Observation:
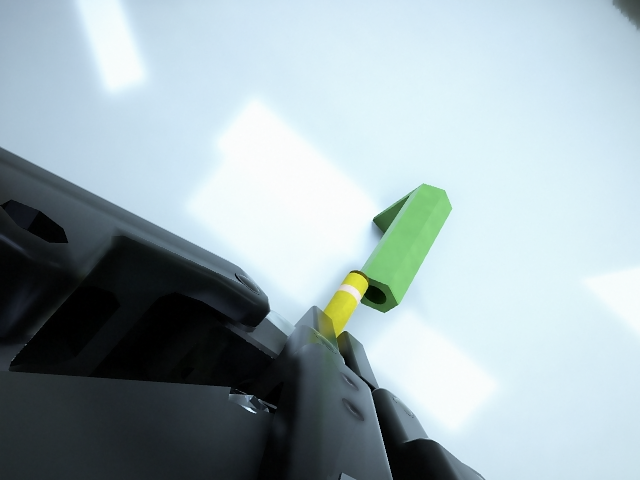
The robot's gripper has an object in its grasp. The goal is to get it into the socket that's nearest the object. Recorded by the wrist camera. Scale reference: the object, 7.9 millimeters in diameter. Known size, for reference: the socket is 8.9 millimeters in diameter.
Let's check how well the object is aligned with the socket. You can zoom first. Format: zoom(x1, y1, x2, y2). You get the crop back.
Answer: zoom(300, 230, 430, 360)
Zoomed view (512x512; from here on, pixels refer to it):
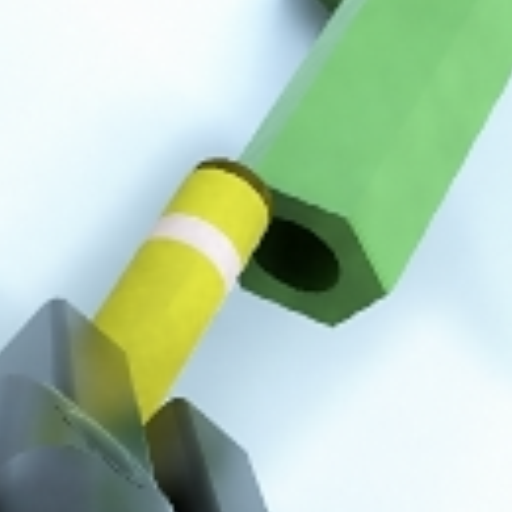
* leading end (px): [233, 189]
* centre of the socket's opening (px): [292, 255]
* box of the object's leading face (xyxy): [193, 155, 275, 223]
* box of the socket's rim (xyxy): [246, 217, 340, 292]
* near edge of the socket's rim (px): [310, 229]
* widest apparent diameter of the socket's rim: 104 px
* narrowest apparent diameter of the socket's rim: 60 px
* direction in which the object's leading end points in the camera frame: [0.46, -0.59, 0.66]
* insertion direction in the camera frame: [0.49, -0.63, 0.61]
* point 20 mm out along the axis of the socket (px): [186, 430]
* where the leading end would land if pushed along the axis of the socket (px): [246, 170]
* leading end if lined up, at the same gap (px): [281, 274]

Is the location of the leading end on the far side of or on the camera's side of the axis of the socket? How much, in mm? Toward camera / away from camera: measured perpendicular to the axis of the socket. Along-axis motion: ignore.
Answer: camera's side, 6.7 mm

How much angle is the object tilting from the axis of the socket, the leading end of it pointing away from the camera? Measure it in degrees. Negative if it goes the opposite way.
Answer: 4.1

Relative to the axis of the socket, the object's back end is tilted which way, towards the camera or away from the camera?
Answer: towards
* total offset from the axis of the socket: 9.8 mm
